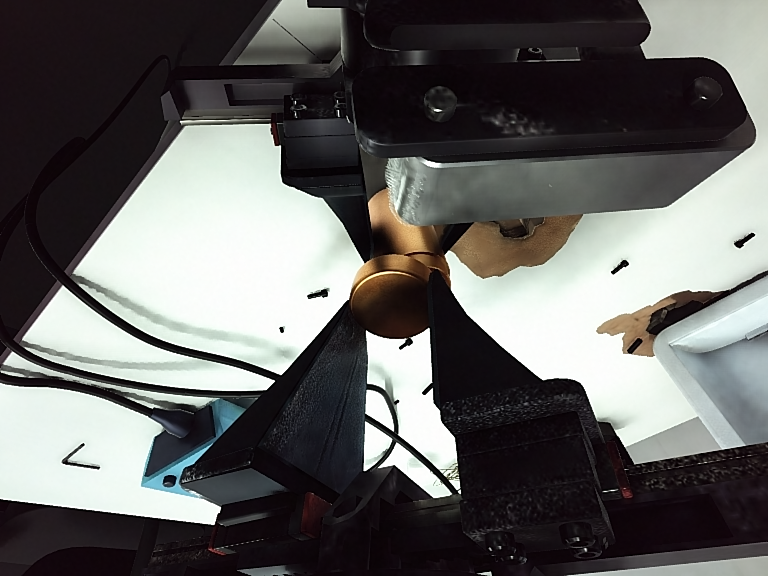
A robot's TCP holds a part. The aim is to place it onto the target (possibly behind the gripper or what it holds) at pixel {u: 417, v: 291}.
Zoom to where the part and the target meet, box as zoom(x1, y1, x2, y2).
zoom(270, 140, 520, 390)
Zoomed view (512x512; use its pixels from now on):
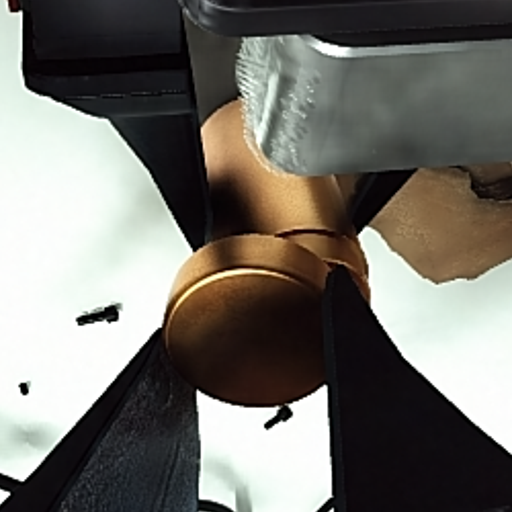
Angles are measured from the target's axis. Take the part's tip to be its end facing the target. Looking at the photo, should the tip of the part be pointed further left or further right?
It should be pointed further left.
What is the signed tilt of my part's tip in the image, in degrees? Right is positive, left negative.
11°
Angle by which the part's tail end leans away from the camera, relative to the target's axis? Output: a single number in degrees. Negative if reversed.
-11
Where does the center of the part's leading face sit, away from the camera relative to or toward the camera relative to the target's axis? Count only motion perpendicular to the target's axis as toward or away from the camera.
Toward
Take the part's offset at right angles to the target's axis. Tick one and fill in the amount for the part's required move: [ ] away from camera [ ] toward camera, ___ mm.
Away from camera, 20.2 mm
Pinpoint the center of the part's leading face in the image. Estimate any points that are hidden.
[256, 308]
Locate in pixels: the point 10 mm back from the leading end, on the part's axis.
[253, 342]
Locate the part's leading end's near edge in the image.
[238, 234]
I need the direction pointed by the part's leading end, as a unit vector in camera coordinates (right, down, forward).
[0.08, -0.60, 0.80]
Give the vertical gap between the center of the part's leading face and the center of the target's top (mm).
15.1 mm
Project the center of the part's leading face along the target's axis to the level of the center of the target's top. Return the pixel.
[243, 255]
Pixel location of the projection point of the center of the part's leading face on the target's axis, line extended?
[318, 362]
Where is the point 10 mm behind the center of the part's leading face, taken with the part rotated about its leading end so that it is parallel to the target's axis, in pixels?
[265, 347]
